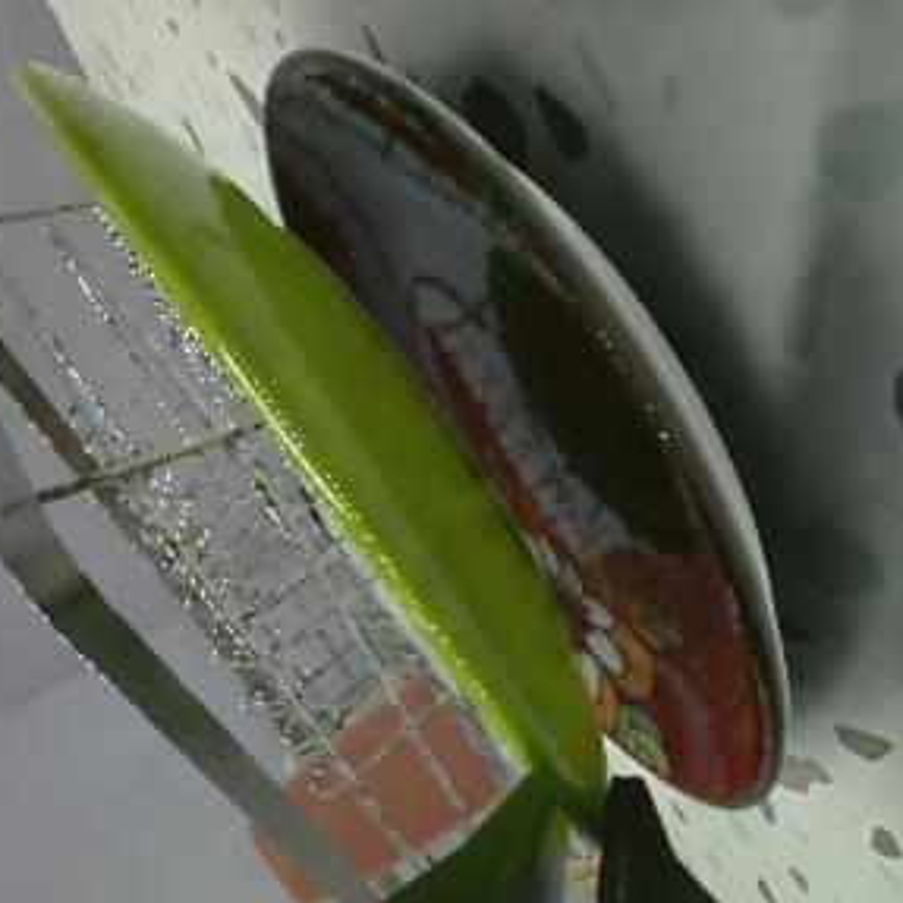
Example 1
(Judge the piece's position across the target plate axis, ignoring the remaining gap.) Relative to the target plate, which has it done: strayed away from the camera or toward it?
toward

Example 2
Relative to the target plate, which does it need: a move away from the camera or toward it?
away

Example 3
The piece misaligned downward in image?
No

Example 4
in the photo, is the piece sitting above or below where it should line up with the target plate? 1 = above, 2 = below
1

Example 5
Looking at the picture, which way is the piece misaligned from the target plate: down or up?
Up

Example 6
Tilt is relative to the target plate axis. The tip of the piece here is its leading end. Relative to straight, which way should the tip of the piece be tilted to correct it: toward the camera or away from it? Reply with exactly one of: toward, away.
away

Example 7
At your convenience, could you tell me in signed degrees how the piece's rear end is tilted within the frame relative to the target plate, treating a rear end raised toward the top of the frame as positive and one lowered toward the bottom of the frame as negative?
-2.8°
